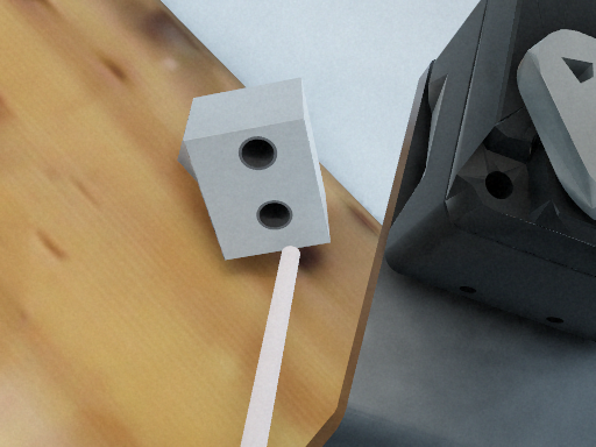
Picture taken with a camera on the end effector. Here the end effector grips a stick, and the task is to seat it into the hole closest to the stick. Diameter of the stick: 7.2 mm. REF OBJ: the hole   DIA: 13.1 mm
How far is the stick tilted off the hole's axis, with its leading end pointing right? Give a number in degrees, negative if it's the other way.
8
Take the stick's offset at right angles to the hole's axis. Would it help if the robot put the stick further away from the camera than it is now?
Yes
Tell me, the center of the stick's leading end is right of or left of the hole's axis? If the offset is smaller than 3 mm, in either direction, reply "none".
right
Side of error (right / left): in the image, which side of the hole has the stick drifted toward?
Right
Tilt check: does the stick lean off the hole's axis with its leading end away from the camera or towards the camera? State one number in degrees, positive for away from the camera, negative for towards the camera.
1
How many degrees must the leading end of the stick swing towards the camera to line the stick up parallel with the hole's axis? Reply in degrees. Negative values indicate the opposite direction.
1
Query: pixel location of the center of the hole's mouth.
(274, 215)
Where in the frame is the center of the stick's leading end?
(291, 252)
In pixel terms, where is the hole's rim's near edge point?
(274, 202)
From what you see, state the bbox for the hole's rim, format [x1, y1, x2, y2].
[259, 202, 289, 227]
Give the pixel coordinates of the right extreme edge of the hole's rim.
(289, 215)
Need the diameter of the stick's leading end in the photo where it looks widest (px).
18 px
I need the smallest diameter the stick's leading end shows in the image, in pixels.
14 px
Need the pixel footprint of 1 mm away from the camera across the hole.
1.9
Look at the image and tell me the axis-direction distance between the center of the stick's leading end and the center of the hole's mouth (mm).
27.5 mm
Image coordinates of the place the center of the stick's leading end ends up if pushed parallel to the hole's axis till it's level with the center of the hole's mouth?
(290, 212)
